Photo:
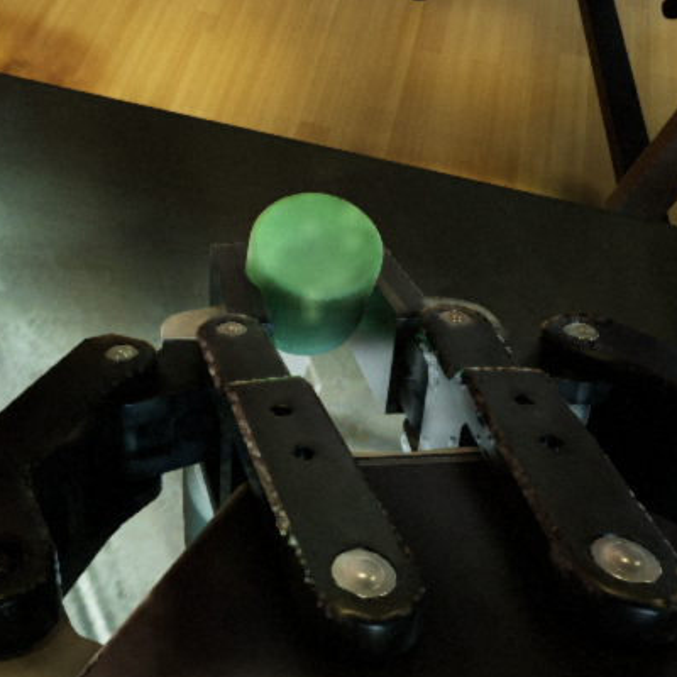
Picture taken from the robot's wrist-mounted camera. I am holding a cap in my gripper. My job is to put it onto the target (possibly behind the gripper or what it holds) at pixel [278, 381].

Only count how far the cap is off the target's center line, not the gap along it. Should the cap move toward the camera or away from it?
toward
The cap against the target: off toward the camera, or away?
away
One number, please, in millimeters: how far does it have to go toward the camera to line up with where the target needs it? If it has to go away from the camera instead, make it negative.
+4.4 mm
